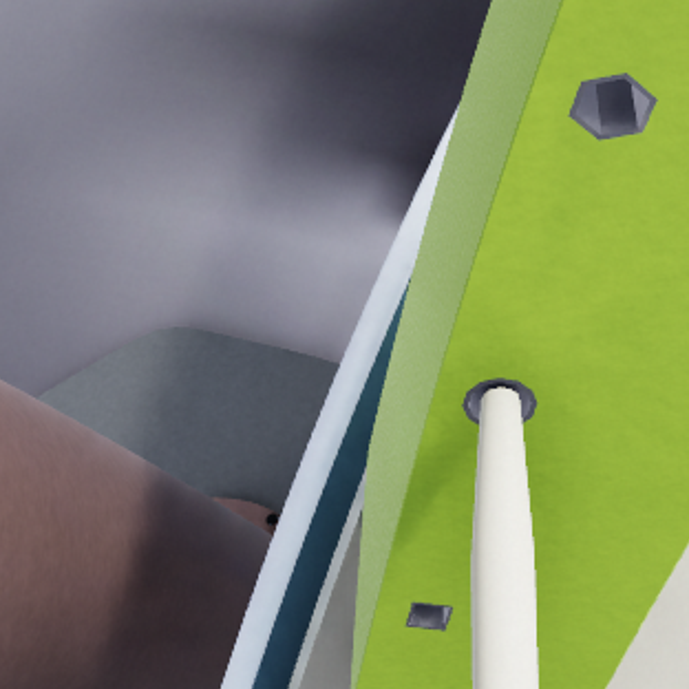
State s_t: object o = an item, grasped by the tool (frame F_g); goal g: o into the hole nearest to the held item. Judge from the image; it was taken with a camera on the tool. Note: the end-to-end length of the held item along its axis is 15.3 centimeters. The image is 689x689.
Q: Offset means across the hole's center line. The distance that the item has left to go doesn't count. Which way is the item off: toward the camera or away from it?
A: Toward the camera, 4 mm.

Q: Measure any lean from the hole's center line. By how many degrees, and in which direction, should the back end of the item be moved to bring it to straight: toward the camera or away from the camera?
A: 5°, toward the camera

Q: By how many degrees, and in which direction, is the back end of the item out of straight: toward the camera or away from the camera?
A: 5°, away from the camera
